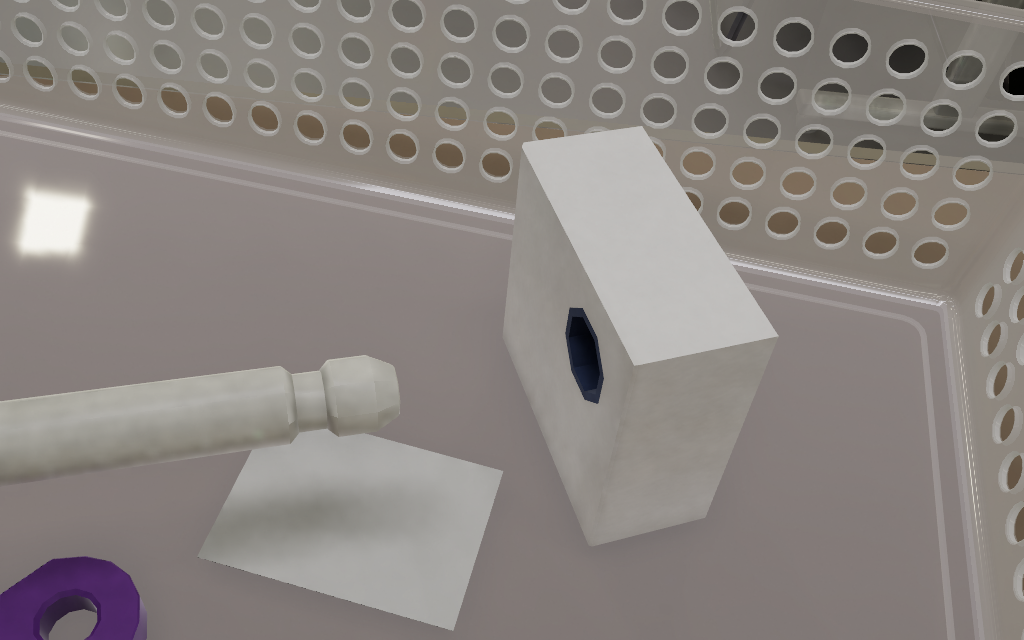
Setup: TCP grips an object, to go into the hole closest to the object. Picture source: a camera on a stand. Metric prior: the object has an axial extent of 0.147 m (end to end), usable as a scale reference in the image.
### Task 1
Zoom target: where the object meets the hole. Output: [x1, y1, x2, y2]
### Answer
[50, 20, 670, 640]
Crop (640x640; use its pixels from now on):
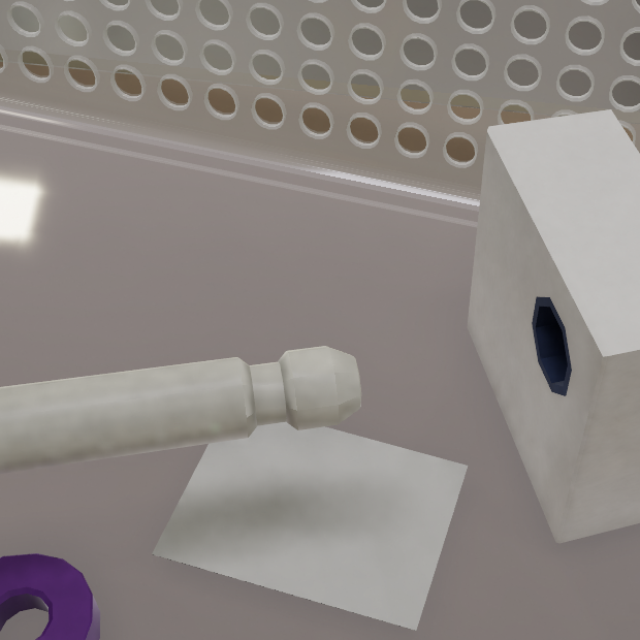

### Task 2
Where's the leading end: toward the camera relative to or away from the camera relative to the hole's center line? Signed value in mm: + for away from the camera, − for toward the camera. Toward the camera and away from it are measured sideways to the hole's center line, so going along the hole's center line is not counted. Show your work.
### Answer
Leading end at [356, 381], hole at [550, 345]
Gap along the axis ≈ 34.7 mm
Pushed straight in, it lands at [560, 340]
Its miss has a component of 10.8 px toward the camera
Scale that way ≈ 1.93 px/mm
Offset = 10.8 / 1.93 = 5.6 mm
=> -5.6

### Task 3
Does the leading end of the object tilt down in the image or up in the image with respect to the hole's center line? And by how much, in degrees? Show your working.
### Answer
Leading end at [356, 381]
30 mm back along its center line: [159, 408]
If it were straight, that would be at [161, 420]
The difference has a component of 12.3 px up in the image
At about 6.65 px/mm, that's 12.3 / 6.65 = 1.8 mm
Its tail end leans asin(1.8 / 30) = 3° that way, so its leading end points down in the image
=> 3° down

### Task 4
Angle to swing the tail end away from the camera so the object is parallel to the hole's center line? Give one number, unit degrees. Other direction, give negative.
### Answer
0

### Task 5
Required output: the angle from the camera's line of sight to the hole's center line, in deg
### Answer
71

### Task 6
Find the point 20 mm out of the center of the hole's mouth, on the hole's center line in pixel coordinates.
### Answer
[439, 368]

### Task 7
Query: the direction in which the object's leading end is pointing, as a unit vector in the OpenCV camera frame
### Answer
[0.96, -0.12, 0.25]

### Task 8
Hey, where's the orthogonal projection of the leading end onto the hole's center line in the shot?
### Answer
[352, 385]
